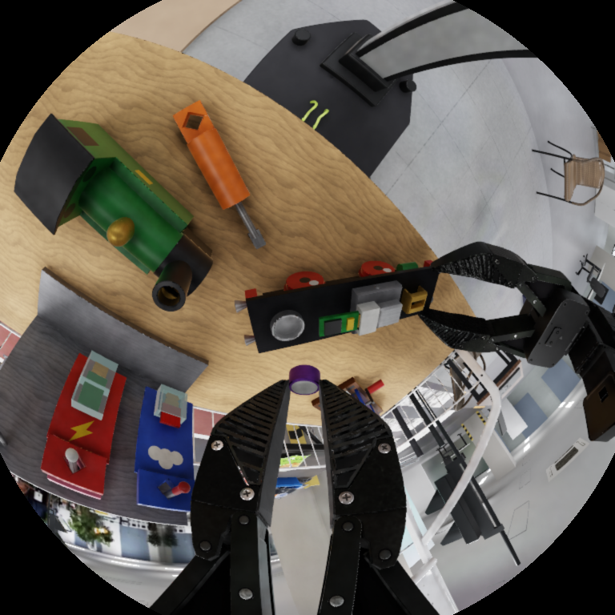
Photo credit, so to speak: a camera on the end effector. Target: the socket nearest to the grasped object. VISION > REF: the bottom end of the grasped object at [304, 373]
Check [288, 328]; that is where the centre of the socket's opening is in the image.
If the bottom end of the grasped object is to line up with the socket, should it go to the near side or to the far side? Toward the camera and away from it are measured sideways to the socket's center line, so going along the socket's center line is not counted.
Near side
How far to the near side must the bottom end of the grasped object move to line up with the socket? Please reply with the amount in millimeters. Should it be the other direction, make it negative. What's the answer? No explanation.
+4.5
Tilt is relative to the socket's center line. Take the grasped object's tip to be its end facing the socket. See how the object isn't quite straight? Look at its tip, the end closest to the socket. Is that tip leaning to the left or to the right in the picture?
Right
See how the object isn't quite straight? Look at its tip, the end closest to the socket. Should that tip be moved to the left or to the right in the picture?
Left
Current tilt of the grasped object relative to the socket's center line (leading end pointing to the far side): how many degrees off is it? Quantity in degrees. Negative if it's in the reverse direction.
0
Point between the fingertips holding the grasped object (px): [304, 383]
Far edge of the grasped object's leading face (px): [307, 381]
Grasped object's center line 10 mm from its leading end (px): [304, 387]
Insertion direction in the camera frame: [-0.27, -0.57, 0.78]
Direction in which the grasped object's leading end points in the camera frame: [0.01, -0.63, 0.77]
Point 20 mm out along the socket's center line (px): [295, 349]
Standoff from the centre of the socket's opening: 36.2 mm
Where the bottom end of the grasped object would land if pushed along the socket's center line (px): [290, 332]
